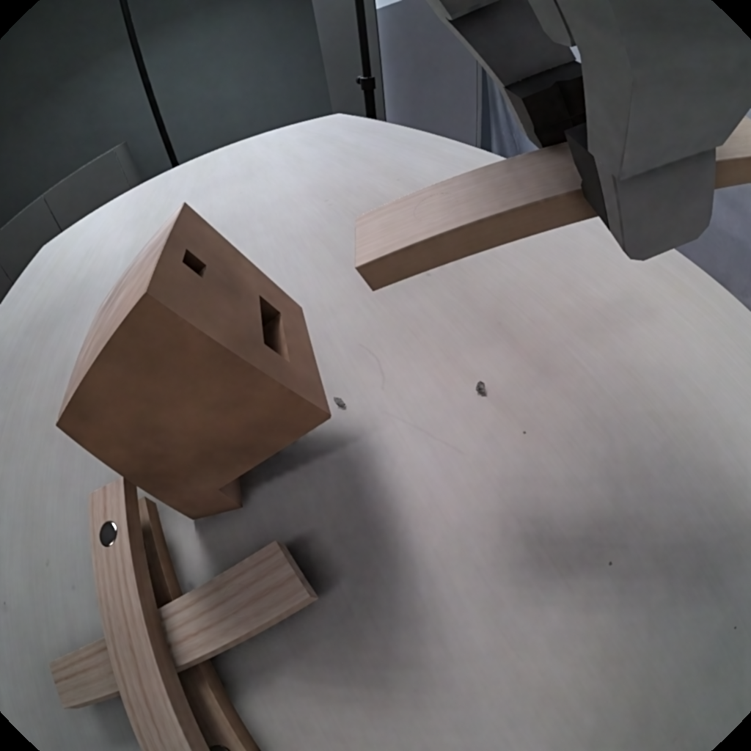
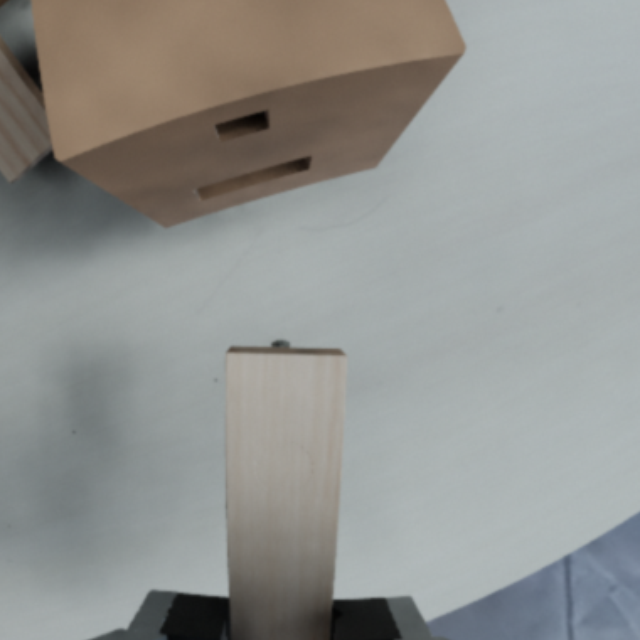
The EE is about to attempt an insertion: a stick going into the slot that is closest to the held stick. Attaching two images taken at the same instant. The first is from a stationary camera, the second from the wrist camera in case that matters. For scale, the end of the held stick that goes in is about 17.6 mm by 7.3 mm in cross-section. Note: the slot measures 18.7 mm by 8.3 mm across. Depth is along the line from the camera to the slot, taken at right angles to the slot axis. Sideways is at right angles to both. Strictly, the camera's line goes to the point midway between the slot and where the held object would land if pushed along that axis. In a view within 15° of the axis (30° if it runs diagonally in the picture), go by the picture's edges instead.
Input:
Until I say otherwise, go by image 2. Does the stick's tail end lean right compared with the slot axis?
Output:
No

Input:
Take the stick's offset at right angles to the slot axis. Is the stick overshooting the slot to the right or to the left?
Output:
left

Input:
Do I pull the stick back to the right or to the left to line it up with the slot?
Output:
right

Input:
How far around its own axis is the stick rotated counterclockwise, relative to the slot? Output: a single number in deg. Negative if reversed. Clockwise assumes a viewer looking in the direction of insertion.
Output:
0

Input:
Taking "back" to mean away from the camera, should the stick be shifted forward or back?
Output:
back

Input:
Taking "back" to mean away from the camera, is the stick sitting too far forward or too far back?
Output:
too far forward

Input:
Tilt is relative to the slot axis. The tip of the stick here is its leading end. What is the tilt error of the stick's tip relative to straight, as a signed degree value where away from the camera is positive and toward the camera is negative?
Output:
-2°

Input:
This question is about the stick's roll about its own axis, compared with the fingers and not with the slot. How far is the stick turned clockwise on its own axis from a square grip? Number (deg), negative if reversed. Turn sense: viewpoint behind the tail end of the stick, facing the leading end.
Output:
1

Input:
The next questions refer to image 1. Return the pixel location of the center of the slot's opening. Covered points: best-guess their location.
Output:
x=273, y=326

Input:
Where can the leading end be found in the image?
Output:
x=363, y=252

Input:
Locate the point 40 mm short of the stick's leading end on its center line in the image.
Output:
x=549, y=185

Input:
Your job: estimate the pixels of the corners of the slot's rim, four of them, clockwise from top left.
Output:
x=259, y=294, x=280, y=312, x=290, y=362, x=264, y=343

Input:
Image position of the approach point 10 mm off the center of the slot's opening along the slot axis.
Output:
x=305, y=301

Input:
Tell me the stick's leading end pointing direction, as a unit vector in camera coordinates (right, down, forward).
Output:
[-0.89, 0.26, 0.38]

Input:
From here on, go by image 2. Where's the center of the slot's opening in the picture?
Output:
x=253, y=178

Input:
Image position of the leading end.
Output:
x=286, y=350

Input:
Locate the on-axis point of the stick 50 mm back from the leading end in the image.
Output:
x=279, y=622

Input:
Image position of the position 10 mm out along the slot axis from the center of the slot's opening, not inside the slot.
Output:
x=271, y=238

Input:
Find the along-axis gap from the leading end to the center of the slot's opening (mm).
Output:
27.0 mm

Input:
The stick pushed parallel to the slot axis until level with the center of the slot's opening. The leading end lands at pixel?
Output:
x=235, y=179

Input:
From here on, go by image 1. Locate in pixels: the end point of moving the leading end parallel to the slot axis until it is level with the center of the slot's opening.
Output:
x=265, y=326
